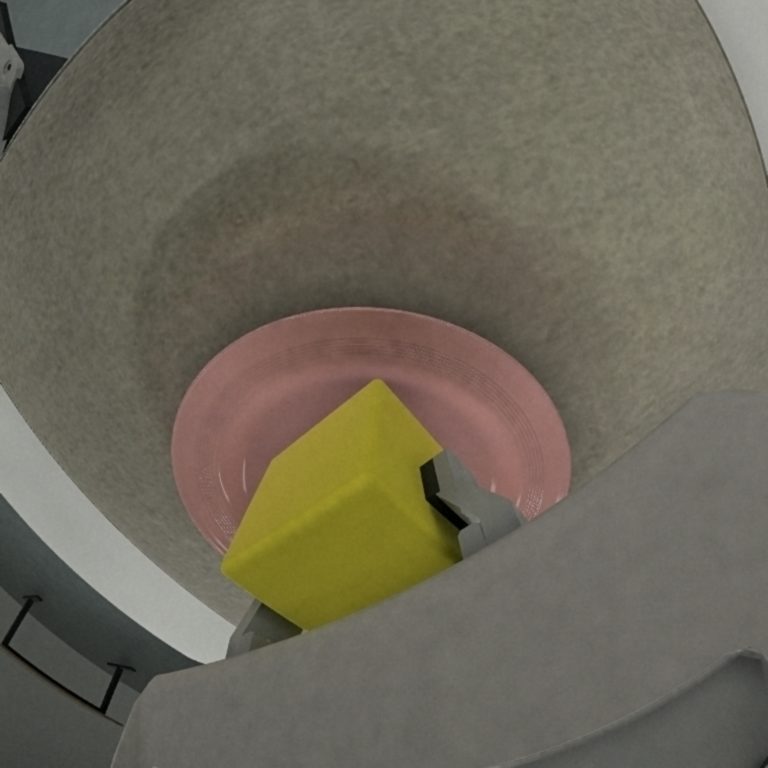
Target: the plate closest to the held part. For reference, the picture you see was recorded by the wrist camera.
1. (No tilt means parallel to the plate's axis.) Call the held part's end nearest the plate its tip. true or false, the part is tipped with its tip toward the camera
false

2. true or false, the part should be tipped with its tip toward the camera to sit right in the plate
true

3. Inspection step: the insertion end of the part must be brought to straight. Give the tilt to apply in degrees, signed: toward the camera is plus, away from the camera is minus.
6.0°

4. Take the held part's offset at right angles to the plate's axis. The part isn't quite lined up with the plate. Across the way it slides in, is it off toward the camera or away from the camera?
toward

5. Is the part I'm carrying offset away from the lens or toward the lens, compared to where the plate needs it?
It's offset toward the lens.

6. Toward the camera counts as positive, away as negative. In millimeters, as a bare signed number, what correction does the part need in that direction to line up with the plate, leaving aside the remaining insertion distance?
-34.1
